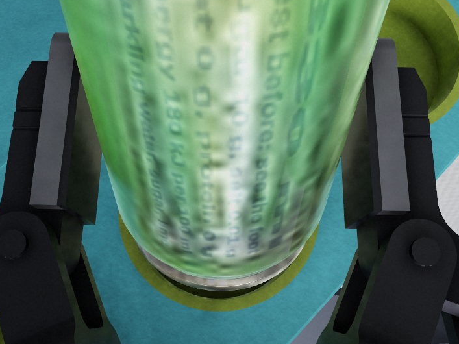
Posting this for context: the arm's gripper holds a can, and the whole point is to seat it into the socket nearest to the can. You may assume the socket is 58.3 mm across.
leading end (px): [221, 206]
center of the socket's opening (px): [219, 206]
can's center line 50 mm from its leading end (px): [222, 76]
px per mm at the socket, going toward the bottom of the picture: 3.1
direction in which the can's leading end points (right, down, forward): [-0.01, 0.62, 0.78]
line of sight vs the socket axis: 9°

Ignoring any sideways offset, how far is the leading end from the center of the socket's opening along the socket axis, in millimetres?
Can't tell exactly from nearly end-on: probably 1 to 18 mm. A side view would settle it.
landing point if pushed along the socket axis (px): [220, 214]
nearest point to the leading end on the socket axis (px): [220, 198]
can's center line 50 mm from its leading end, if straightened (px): [224, 166]

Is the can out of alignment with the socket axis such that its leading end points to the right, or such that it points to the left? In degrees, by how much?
0°

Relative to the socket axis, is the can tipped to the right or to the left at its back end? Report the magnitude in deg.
0°

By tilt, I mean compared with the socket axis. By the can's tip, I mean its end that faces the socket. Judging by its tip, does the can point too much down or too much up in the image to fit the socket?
down

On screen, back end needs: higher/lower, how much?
Lower, 25°

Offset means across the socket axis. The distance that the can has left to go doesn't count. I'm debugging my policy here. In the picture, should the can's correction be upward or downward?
Upward
